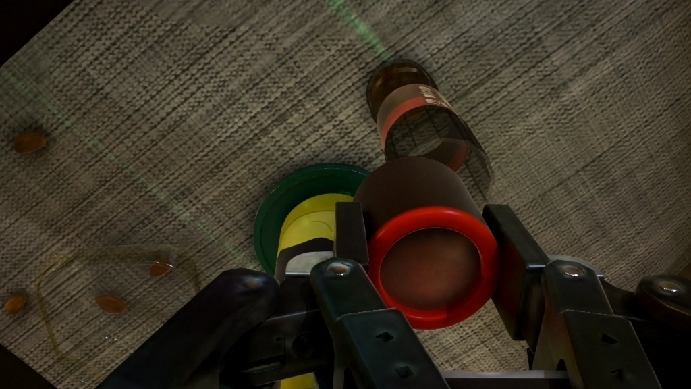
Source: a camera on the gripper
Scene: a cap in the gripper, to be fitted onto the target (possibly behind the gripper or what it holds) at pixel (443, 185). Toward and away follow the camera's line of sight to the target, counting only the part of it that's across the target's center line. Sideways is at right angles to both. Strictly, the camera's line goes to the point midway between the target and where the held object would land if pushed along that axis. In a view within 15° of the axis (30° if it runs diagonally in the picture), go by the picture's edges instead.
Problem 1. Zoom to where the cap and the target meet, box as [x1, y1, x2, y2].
[250, 60, 550, 360]
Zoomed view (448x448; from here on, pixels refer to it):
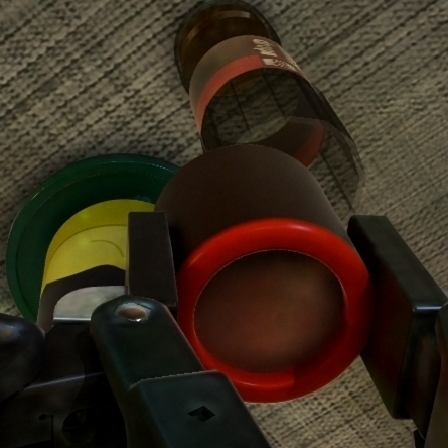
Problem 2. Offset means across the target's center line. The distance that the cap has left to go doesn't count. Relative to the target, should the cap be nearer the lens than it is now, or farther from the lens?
Nearer
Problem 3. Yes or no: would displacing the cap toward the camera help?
Yes
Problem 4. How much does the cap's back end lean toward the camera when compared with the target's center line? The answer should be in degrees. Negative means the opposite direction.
1
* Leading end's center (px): (239, 228)
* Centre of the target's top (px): (289, 187)
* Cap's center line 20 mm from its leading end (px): (252, 274)
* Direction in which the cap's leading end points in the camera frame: [-0.02, -0.42, 0.91]
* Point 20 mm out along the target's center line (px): (307, 230)
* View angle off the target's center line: 27°
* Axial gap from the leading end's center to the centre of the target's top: 5.2 mm
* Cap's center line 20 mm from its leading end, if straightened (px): (253, 276)
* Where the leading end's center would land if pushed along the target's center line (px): (236, 217)
